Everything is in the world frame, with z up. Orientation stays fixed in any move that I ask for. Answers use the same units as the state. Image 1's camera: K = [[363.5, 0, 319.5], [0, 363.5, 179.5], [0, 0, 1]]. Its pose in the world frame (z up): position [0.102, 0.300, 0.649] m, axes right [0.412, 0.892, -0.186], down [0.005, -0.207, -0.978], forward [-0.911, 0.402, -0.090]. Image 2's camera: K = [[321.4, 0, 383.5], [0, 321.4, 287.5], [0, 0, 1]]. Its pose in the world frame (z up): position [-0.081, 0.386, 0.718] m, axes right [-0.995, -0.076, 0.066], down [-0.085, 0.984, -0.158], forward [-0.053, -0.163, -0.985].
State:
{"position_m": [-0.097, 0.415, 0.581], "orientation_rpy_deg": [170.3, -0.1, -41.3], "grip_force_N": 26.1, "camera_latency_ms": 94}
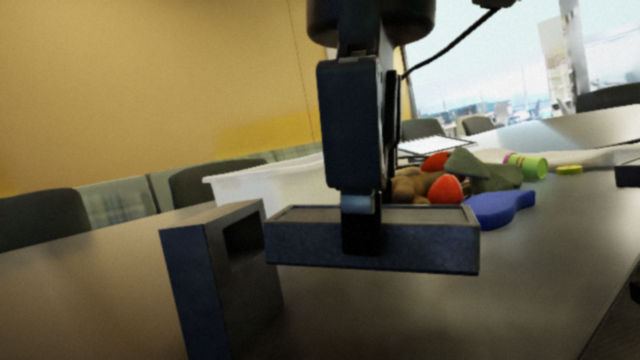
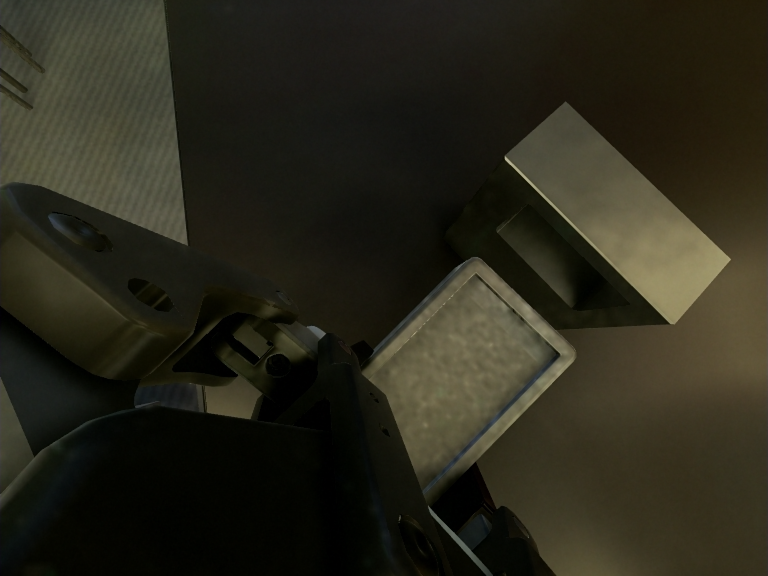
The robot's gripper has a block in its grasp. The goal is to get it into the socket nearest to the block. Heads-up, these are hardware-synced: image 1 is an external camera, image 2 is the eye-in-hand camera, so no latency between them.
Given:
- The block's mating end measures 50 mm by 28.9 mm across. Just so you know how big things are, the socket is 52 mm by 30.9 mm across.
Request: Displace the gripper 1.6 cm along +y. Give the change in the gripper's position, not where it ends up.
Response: [0.000, 0.016, 0.000]
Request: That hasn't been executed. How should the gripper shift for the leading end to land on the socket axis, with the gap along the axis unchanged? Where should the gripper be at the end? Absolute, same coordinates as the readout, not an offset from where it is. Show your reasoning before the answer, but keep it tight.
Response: Now at [-0.097, 0.415, 0.581]
Move by [-0.001, 0.001, -0.003]
x: -0.097 - 0.001 = -0.098
y: 0.415 + 0.001 = 0.416
z: 0.581 - 0.003 = 0.578
So: [-0.098, 0.416, 0.578]
